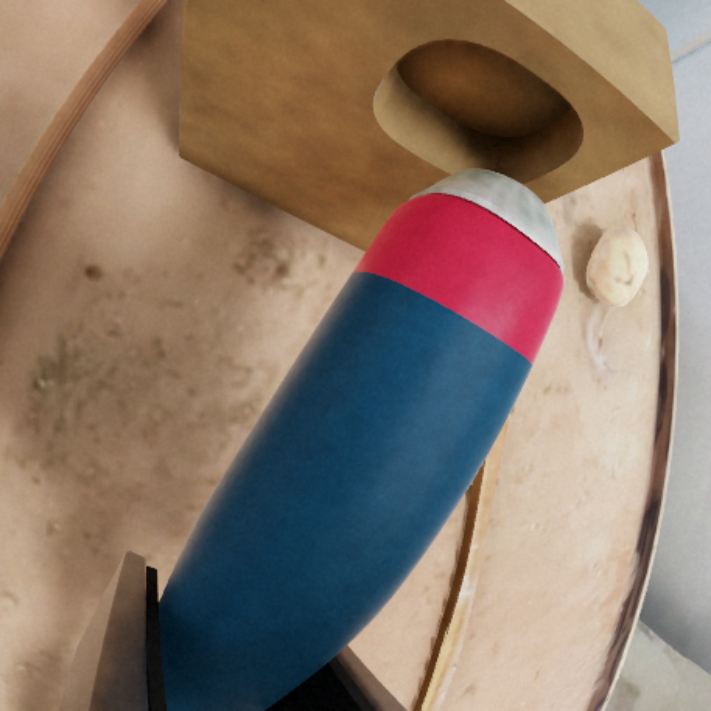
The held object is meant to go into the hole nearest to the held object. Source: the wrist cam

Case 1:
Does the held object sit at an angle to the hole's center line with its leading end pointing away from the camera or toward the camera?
toward
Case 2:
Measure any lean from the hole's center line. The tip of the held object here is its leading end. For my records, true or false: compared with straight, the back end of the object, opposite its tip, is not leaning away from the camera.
False
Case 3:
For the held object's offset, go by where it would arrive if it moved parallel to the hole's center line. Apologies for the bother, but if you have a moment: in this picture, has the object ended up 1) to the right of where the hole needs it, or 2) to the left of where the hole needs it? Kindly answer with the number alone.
1
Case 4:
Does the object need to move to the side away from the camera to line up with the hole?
No
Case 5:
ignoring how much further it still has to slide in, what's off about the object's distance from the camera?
it's too far
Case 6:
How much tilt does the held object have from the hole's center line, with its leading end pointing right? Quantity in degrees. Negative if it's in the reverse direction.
+11
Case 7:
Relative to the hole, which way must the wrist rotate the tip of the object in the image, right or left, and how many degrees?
Left, 11 degrees
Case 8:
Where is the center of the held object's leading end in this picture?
[503, 195]
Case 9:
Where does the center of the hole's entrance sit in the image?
[474, 125]
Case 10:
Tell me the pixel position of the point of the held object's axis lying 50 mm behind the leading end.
[359, 456]
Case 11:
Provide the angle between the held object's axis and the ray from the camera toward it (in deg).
65°
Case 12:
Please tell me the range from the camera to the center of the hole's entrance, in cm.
7.9 cm
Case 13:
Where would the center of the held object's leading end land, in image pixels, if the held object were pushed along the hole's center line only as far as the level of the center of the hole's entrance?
[510, 163]
